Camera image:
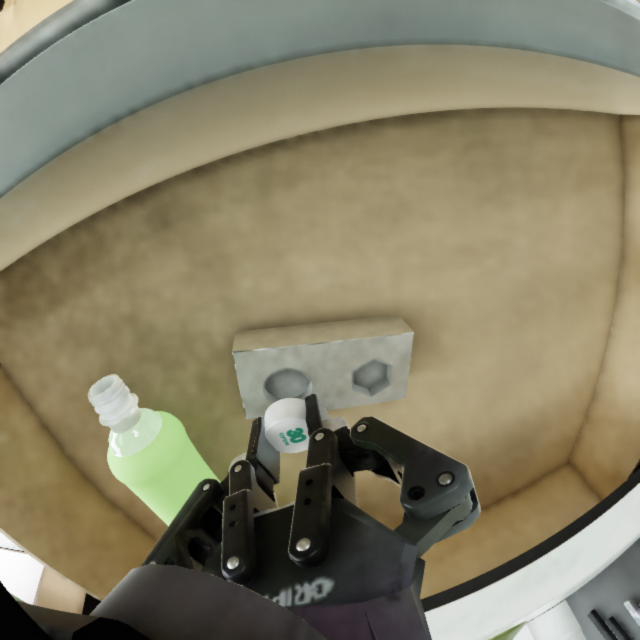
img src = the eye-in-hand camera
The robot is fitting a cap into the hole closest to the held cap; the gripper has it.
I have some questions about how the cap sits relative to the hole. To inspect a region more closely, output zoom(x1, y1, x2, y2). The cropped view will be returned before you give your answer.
zoom(230, 340, 340, 450)
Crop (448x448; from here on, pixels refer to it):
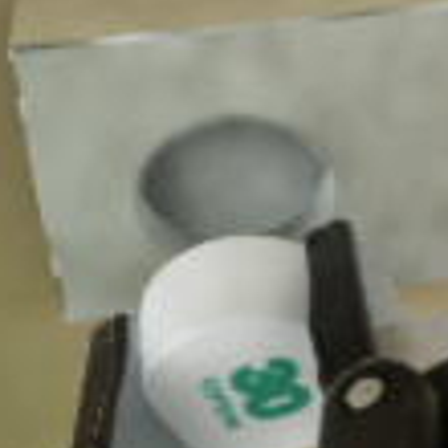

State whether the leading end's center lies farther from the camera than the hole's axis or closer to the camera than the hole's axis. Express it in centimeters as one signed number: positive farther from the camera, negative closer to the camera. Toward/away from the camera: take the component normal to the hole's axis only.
0.40

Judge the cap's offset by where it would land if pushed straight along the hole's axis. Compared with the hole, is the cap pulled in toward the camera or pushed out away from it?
Pushed out
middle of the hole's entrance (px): (234, 198)
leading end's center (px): (246, 313)
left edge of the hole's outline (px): (133, 209)
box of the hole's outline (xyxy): [133, 114, 334, 275]
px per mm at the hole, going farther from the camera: 5.1
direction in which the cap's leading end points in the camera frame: [-0.15, -0.45, 0.88]
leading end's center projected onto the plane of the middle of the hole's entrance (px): (234, 219)
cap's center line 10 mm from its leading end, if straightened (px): (252, 361)
